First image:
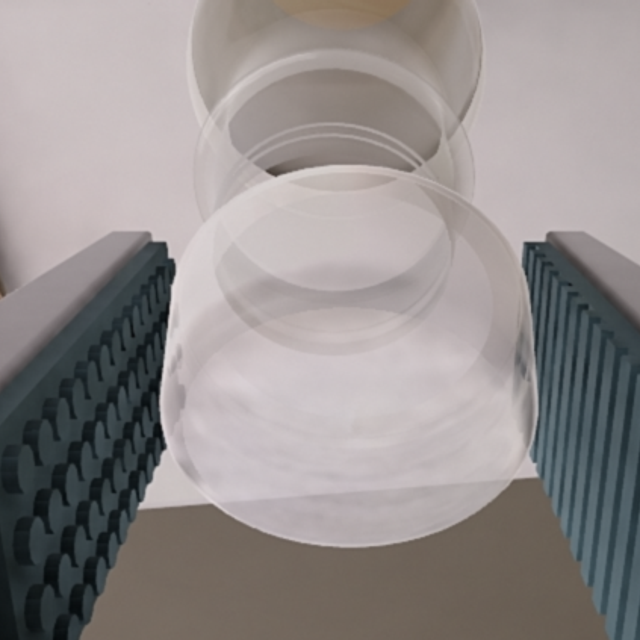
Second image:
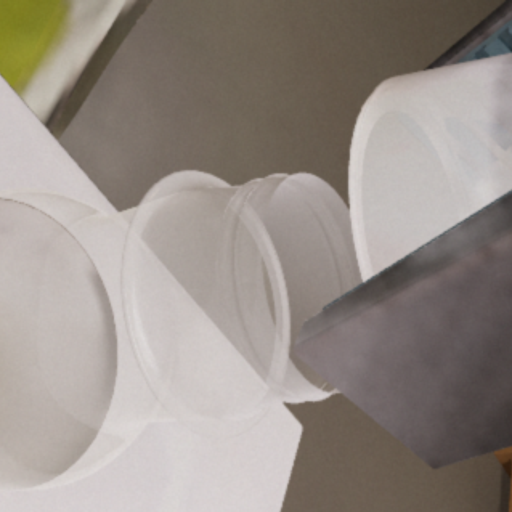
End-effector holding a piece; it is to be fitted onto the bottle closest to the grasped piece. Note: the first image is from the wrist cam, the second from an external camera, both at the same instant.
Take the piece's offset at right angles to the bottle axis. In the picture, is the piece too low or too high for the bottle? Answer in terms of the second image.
It's too high in the picture.
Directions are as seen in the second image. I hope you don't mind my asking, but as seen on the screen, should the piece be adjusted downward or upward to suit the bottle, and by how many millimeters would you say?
Downward, 3.8 mm
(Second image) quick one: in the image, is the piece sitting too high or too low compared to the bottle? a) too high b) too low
a
